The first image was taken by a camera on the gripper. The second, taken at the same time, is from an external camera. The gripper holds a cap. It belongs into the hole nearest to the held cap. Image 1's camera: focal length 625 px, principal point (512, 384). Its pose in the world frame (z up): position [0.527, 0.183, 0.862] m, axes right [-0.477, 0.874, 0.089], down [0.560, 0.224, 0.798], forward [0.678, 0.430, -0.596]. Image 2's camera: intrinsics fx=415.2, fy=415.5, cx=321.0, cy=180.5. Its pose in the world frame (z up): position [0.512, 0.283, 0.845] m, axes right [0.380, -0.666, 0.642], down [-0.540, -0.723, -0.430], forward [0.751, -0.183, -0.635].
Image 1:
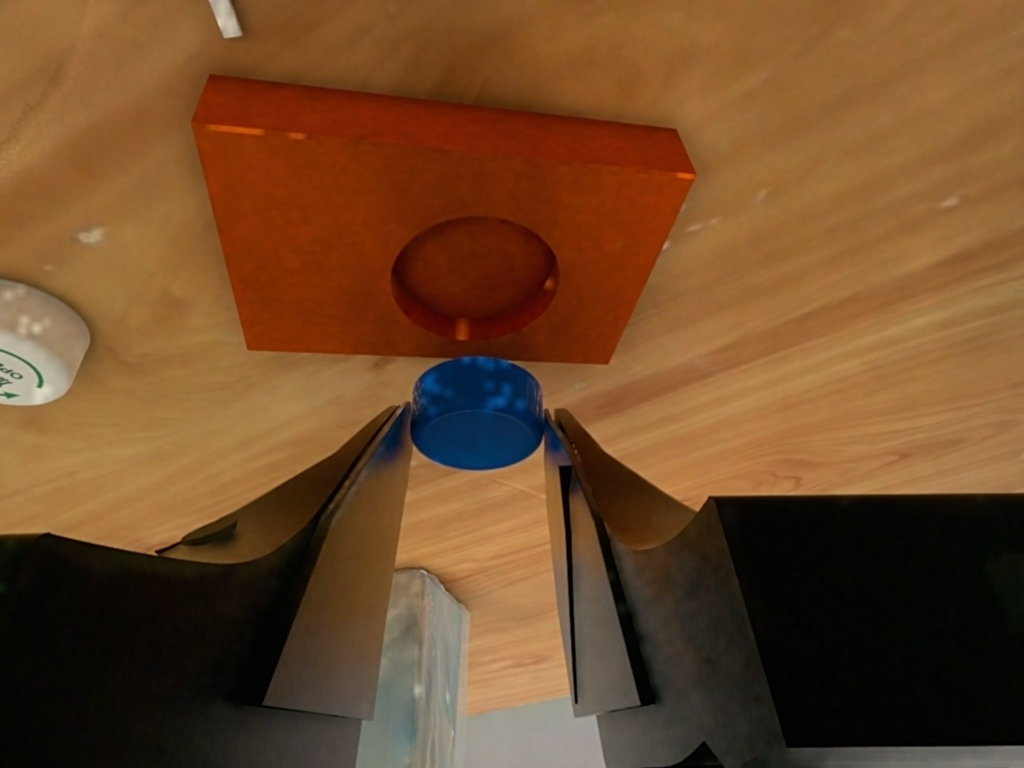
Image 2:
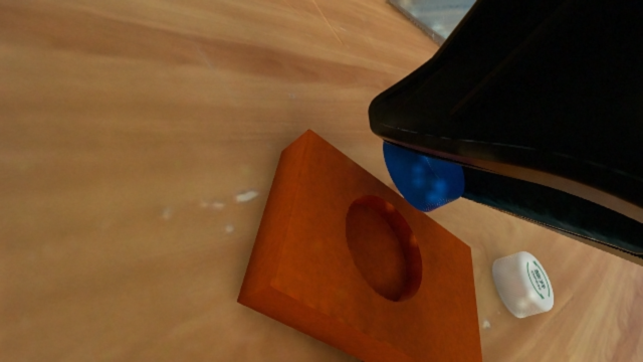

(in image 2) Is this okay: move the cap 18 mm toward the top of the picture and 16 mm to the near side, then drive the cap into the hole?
Not yet. That move goes the wrong way. Tilt the cap's back end 2 degrees toward the top of the picture and 3 degrees to the near side, pivoting on its leading end. Shift the cap 18 mm toward the bottom of the picture and 16 mm to the near side. Then slide it straight in.
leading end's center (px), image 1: (477, 397)
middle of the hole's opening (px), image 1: (476, 284)
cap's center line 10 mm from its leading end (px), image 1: (477, 433)
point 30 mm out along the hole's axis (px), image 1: (484, 398)
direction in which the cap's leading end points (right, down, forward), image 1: [-0.02, -0.80, 0.60]
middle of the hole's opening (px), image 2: (386, 245)
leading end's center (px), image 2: (410, 170)
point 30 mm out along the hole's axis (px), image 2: (465, 210)
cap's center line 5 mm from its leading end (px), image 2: (423, 164)
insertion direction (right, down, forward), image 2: [-0.64, 0.43, 0.63]
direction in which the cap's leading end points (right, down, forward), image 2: [-0.69, 0.40, 0.60]
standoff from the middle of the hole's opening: 12 mm
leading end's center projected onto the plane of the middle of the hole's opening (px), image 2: (383, 186)
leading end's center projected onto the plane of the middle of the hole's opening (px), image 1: (475, 356)
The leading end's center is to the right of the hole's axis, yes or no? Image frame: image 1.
no
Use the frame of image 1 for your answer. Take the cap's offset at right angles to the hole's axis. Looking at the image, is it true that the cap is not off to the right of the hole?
Yes
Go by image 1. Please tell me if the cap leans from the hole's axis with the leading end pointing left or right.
right
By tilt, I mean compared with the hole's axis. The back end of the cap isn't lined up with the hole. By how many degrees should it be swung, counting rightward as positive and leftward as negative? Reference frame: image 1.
+4°
